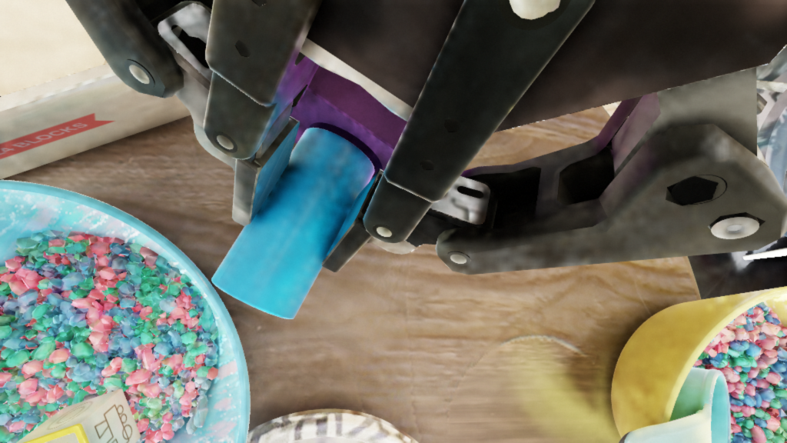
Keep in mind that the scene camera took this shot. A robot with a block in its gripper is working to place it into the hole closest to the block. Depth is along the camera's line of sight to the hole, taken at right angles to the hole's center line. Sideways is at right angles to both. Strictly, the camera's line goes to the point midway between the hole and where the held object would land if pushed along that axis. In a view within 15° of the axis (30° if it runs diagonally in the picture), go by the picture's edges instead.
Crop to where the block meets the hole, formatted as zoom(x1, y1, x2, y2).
zoom(200, 40, 540, 380)
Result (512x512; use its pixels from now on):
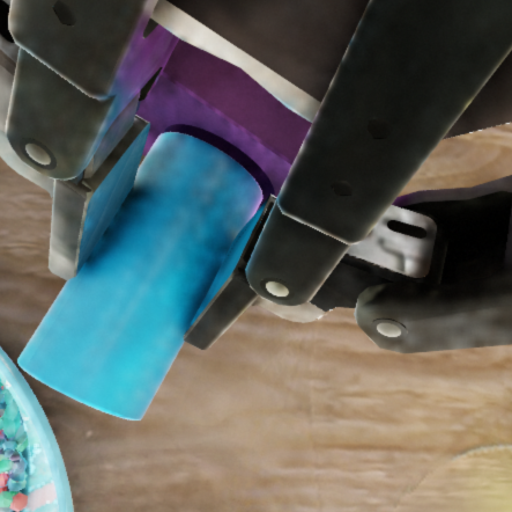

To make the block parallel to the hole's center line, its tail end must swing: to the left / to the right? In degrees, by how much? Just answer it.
1 degree left

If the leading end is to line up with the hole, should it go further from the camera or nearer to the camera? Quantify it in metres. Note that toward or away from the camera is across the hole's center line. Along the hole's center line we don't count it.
0.0025 m further

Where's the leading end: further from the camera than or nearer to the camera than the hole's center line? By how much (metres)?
0.0025 m nearer

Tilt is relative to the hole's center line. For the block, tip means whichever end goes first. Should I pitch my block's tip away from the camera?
Yes.

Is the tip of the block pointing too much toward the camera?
Yes
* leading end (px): (211, 169)
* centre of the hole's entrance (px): (219, 168)
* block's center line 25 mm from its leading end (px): (160, 255)
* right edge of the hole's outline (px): (271, 202)
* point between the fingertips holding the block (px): (147, 279)
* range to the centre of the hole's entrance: 13.3 cm
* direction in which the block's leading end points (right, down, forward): [0.44, -0.86, 0.24]
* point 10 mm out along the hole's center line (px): (199, 200)
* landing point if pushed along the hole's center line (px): (216, 161)
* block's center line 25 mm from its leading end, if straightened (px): (159, 253)
